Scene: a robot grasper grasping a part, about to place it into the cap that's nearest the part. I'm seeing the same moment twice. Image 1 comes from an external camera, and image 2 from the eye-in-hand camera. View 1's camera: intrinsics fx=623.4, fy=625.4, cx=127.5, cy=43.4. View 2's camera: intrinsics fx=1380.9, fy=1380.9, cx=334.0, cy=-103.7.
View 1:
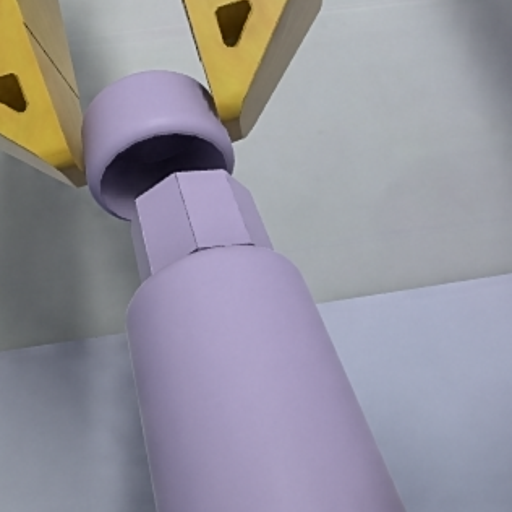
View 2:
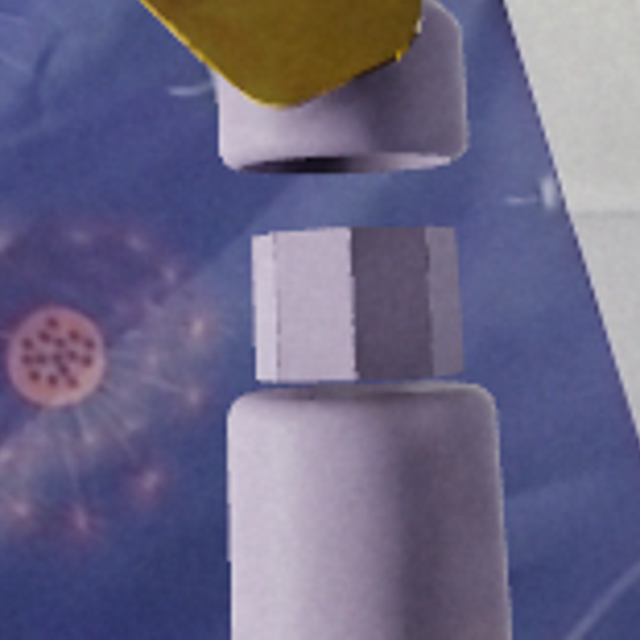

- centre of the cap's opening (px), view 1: x=164, y=180
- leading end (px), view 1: x=190, y=211
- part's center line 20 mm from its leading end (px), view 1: x=234, y=357
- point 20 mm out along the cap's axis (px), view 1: x=197, y=311
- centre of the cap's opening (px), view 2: x=344, y=164
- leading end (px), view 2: x=353, y=233
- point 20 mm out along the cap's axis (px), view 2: x=354, y=410
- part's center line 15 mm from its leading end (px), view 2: x=361, y=424
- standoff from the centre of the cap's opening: 5.9 mm
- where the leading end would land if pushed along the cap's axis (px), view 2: x=350, y=161
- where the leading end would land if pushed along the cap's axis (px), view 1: x=180, y=178
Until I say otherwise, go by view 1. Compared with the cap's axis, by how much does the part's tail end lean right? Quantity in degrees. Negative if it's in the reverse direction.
0.9
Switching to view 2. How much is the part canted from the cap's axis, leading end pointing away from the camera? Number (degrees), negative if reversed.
0.9
